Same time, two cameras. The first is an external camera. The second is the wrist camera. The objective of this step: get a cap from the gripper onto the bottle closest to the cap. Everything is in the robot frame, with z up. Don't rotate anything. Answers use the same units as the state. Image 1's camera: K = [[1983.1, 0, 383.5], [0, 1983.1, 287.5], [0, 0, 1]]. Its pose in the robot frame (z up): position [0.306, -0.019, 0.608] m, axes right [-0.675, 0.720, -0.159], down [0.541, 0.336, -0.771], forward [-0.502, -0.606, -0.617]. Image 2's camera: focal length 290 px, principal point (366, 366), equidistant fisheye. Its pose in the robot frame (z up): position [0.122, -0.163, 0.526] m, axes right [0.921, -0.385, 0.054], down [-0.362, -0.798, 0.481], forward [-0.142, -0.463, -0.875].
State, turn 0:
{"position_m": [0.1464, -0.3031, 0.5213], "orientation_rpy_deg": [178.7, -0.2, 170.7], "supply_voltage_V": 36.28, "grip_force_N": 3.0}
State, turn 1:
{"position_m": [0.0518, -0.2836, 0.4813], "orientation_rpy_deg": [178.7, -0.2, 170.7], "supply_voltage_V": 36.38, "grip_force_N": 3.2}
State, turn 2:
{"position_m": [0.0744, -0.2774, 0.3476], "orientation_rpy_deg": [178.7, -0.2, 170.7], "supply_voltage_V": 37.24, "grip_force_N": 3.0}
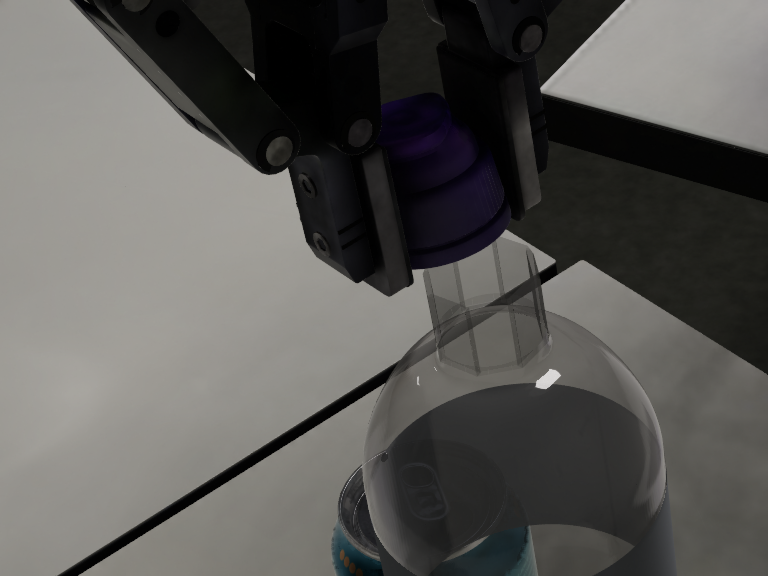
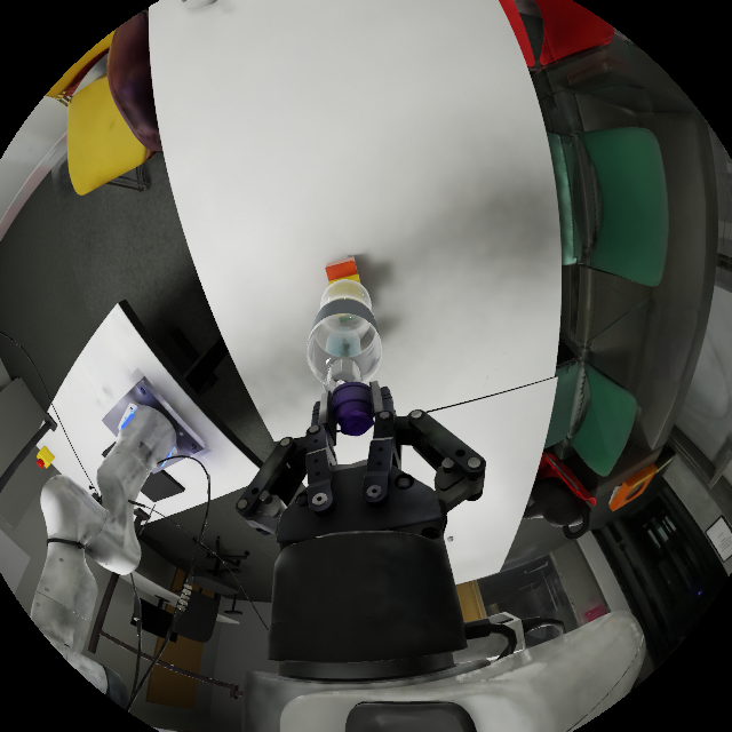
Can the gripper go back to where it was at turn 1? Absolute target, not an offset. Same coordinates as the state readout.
[0.0518, -0.2836, 0.4813]
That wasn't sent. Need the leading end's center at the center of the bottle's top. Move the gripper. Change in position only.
[-0.0056, 0.0043, -0.0131]
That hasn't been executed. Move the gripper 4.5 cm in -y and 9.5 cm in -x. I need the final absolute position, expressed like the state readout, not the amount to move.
[-0.0206, -0.3224, 0.3476]
